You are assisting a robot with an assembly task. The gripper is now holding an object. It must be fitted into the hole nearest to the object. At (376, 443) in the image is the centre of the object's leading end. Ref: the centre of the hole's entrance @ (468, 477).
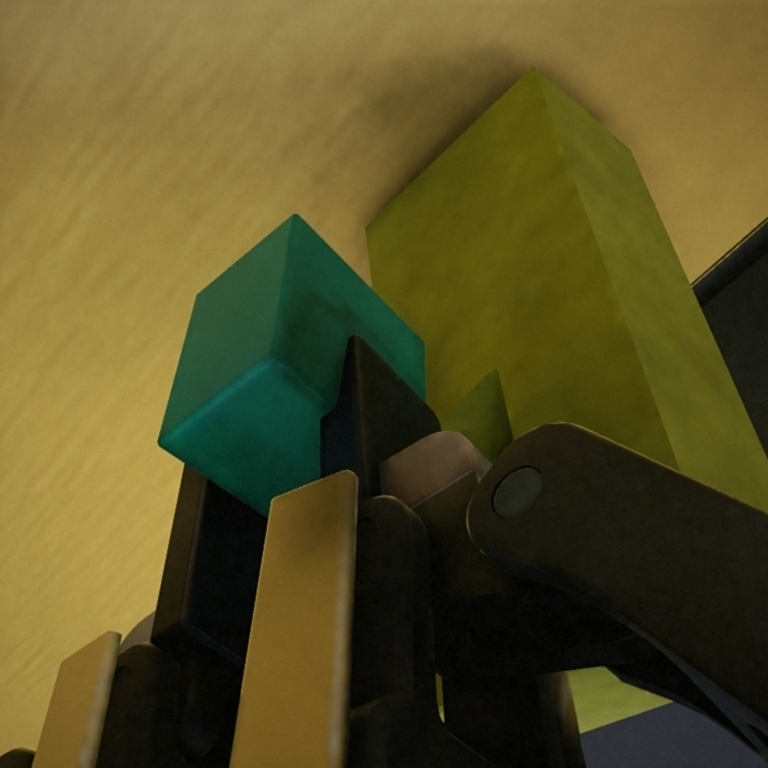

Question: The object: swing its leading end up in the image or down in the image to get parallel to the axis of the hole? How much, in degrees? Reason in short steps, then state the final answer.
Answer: Leading end at (376, 443)
30 mm back along its center line: (246, 337)
If it were straight, that would be at (218, 381)
The difference has a component of 50.8 px up in the image
At about 6.95 px/mm, that's 50.8 / 6.95 = 7.3 mm
Its back end leans asin(7.3 / 30) = 14° that way, so its leading end points down in the image
Final answer: 14 degrees up

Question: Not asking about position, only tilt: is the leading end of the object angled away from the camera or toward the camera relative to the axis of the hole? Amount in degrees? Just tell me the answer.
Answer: 2 degrees away

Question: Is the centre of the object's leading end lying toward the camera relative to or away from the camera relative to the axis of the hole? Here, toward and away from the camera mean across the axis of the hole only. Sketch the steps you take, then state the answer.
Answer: Leading end at (376, 443), hole at (468, 477)
Gap along the axis ≈ 23.9 mm
Pushed straight in, it lands at (477, 483)
Its miss has a component of 10.0 px toward the camera
Scale that way ≈ 3.76 px/mm
Offset = 10.0 / 3.76 = 2.7 mm
Final answer: toward

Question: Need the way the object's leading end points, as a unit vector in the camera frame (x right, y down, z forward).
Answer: [0.62, 0.55, 0.56]
